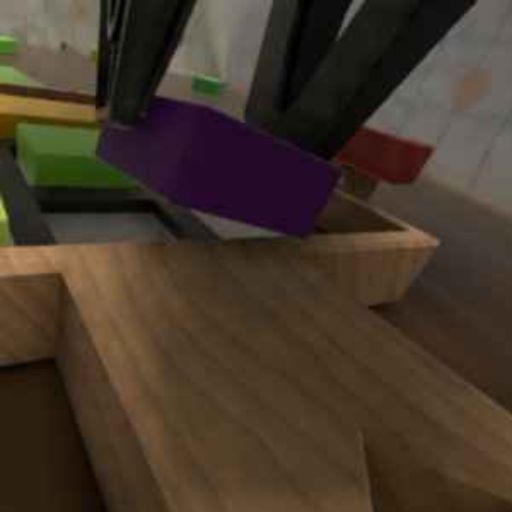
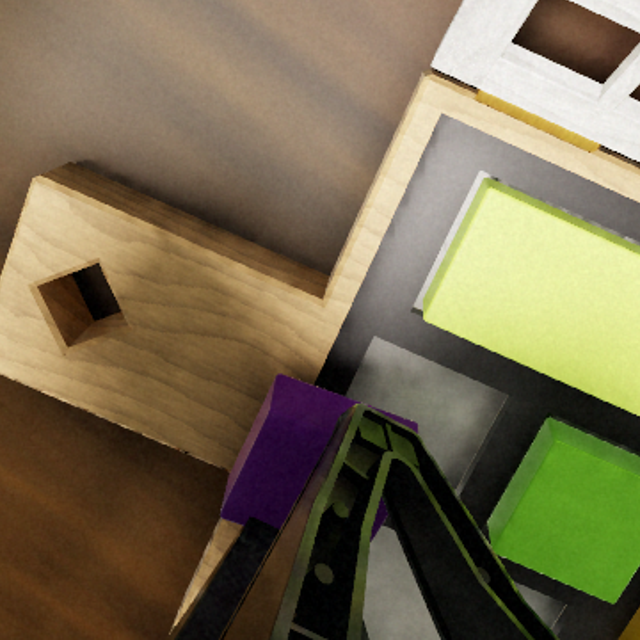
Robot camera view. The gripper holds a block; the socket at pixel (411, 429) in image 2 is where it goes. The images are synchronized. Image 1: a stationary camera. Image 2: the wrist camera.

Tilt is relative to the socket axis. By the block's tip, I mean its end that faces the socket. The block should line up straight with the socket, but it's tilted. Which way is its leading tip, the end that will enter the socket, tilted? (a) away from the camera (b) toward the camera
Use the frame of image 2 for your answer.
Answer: b
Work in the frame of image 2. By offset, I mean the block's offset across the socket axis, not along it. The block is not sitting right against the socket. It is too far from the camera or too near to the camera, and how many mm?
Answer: Too near to the camera, by 0.7 mm.
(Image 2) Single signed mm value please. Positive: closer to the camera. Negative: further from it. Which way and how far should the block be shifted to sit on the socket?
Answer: -0.7
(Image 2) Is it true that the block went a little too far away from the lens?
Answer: No
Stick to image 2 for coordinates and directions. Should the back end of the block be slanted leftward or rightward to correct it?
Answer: It should be slanted leftward.
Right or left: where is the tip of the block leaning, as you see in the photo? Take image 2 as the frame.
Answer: left
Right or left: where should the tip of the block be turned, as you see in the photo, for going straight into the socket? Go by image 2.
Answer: right
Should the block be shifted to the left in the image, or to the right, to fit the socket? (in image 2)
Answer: It should be shifted to the right.
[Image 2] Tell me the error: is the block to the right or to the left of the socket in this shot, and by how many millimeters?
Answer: To the left, 16.7 millimeters
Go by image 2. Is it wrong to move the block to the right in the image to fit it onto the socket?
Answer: No
